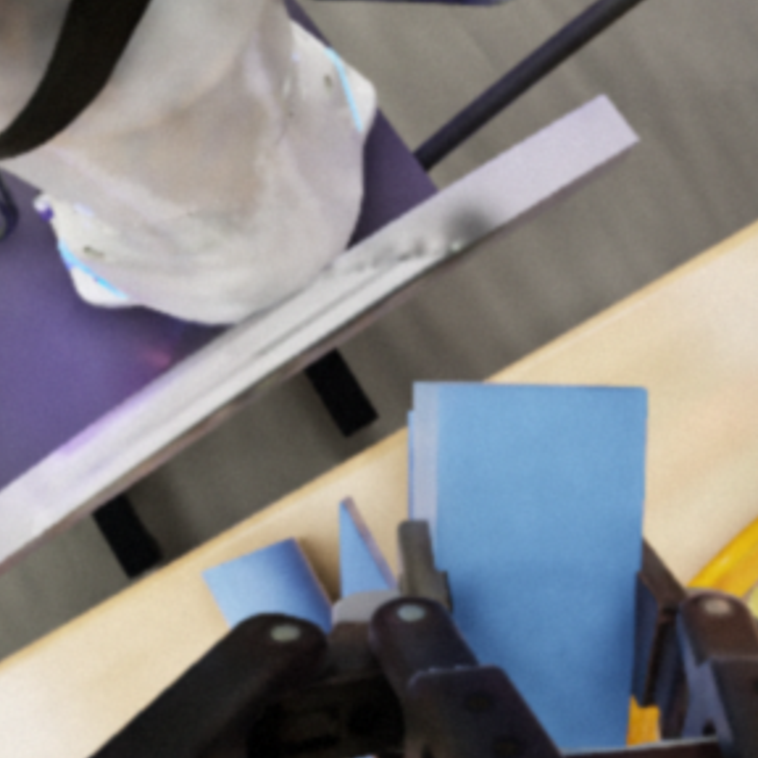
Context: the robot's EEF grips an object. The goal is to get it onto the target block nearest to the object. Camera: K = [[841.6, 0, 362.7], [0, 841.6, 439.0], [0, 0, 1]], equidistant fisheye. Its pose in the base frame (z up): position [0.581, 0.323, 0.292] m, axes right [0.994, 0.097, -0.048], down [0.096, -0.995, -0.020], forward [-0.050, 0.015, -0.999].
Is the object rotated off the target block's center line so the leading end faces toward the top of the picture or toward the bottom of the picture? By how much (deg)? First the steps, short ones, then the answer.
Leading end at (482, 527)
50 mm back along its center line: (516, 571)
If it were straight, that would be at (506, 549)
The difference has a component of 22.4 px toward the bottom of the picture
At about 4.97 px/mm, that's 22.4 / 4.97 = 4.5 mm
Its tail end leans asin(4.5 / 50) = 5° that way, so its leading end points toward the top of the picture
Answer: up, 5 degrees
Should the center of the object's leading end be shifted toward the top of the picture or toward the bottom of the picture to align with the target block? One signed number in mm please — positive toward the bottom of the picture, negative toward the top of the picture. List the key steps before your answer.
Leading end at (482, 527), target block at (462, 518)
Gap along the axis ≈ 71.2 mm
Pushed straight on, it lands at (463, 510)
Its miss has a component of 8.7 px toward the top of the picture
Scale that way ≈ 2.91 px/mm
Offset = 8.7 / 2.91 = 3.0 mm
Answer: 3.0
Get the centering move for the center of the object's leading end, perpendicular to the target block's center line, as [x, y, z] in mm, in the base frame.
[0.0, -3.0, 0.0]
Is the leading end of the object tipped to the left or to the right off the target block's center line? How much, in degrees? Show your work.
Leading end at (482, 527)
50 mm back along its center line: (516, 571)
If it were straight, that would be at (506, 549)
The difference has a component of 11.2 px to the right
At about 4.95 px/mm, that's 11.2 / 4.95 = 2.3 mm
Its tail end leans asin(2.3 / 50) = 3° that way, so its leading end points to the left
Answer: left, 3 degrees
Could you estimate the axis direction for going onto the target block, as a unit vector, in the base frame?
[0.00, 0.00, -1.00]
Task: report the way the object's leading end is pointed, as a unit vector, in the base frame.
[-0.05, 0.09, -0.99]
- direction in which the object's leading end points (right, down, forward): [0.00, -0.07, 1.00]
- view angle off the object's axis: 13 degrees
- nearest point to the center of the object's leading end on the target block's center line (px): (481, 539)
